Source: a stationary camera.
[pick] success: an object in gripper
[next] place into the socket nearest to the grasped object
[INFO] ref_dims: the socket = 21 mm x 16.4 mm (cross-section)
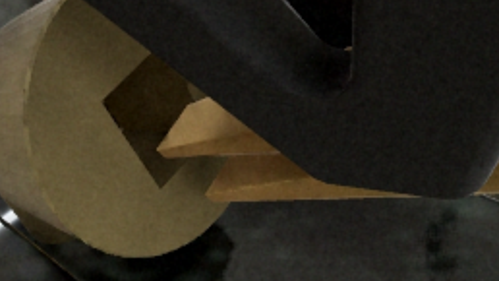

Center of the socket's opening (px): [161, 118]
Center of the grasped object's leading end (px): [200, 154]
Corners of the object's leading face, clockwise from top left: [188, 104], [241, 158], [212, 202], [156, 149]
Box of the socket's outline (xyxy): [100, 41, 212, 189]
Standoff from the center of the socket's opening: 6 mm
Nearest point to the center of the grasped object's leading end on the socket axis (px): [182, 118]
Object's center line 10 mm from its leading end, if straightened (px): [243, 158]
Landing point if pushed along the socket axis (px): [179, 152]

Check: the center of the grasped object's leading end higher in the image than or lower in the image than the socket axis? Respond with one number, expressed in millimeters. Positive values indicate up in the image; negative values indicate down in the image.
-6

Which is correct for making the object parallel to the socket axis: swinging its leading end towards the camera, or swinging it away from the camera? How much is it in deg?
9 deg towards

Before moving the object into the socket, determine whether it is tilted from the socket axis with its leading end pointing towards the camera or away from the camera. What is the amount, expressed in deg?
9 deg away

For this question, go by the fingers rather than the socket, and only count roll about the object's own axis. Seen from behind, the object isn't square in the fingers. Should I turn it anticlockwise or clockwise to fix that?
clockwise

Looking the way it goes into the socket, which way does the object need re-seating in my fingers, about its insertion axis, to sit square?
Clockwise

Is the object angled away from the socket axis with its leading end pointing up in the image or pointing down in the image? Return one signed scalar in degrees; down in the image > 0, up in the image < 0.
10

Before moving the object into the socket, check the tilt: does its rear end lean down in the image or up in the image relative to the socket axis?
Up

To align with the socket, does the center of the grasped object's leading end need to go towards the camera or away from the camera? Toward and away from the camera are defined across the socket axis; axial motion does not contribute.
Towards

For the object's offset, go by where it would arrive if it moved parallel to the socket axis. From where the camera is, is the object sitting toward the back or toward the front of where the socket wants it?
back

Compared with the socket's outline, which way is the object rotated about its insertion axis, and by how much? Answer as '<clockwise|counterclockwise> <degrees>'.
counterclockwise 8

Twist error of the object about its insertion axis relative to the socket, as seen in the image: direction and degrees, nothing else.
counterclockwise 8°
